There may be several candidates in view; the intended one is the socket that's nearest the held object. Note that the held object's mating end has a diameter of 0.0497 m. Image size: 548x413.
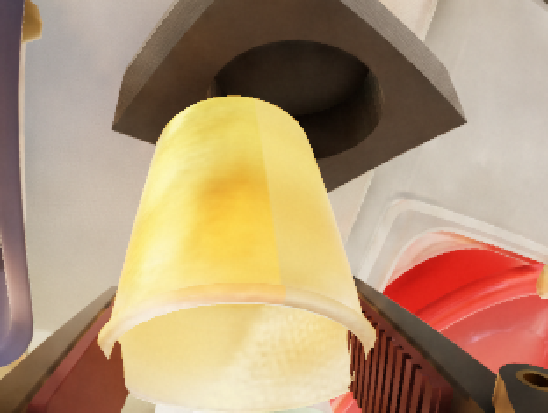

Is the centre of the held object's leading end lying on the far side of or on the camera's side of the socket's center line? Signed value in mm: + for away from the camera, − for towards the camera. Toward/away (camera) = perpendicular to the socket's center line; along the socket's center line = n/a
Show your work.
Leading end at (233, 155), socket at (295, 108)
Gap along the axis ≈ 17.4 mm
Pushed straight in, it lands at (233, 116)
Its miss has a component of 7.1 px away from the camera
Scale that way ≈ 2.13 px/mm
Offset = 7.1 / 2.13 = 3.3 mm
Answer: +3.3

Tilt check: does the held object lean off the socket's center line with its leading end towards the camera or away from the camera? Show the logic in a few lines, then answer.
Leading end at (233, 155)
50 mm back along its center line: (236, 289)
If it were straight, that would be at (231, 306)
The difference has a component of 13.9 px towards the camera
At about 1.54 px/mm, that's 13.9 / 1.54 = 9.0 mm
Its tail end leans asin(9.0 / 50) = 10° that way, so its leading end points away from the camera
Answer: away

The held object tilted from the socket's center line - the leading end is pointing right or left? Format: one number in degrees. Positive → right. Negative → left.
-2

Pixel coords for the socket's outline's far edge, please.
(293, 161)

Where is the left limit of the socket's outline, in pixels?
(206, 111)

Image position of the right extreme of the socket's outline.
(382, 112)

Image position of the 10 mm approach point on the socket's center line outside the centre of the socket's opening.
(297, 130)
